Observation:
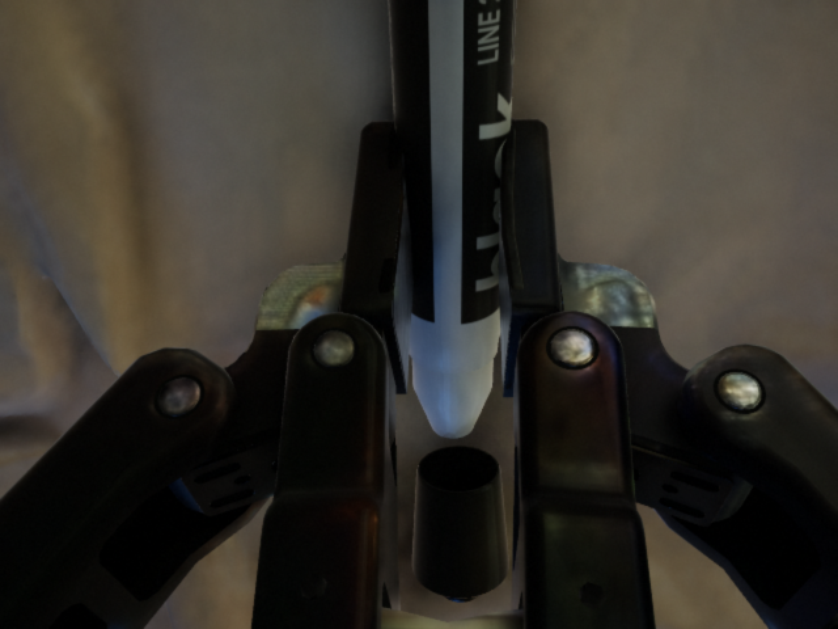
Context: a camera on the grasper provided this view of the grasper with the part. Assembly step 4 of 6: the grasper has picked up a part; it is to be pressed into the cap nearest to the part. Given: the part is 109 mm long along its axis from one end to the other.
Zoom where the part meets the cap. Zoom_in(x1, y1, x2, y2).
zoom_in(280, 169, 740, 629)
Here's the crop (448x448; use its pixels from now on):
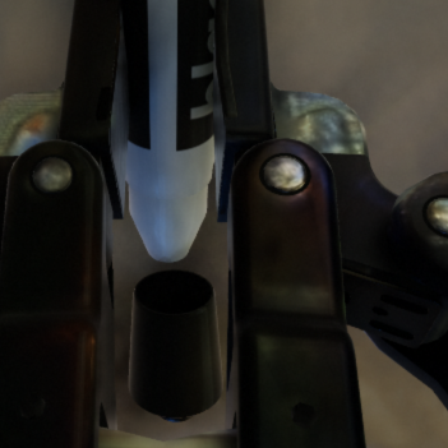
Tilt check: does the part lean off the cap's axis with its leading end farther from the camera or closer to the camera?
farther
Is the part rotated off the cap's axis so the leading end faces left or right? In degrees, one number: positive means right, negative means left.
-1
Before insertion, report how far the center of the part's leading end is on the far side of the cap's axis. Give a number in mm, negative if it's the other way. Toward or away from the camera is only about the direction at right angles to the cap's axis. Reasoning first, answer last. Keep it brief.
Leading end at (168, 248), cap at (173, 291)
Gap along the axis ≈ 8.0 mm
Pushed straight in, it lands at (168, 283)
Its miss has a component of 8.1 px farther from the camera
Scale that way ≈ 2.91 px/mm
Offset = 8.1 / 2.91 = 2.8 mm
So: 2.8
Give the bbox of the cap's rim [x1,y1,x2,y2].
[136, 270, 211, 313]
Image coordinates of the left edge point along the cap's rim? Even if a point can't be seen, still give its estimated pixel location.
(135, 291)
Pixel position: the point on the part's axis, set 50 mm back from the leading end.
(167, 10)
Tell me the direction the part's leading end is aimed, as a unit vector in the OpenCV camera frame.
[0.02, 0.83, 0.56]
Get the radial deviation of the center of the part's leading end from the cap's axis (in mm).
2.9 mm
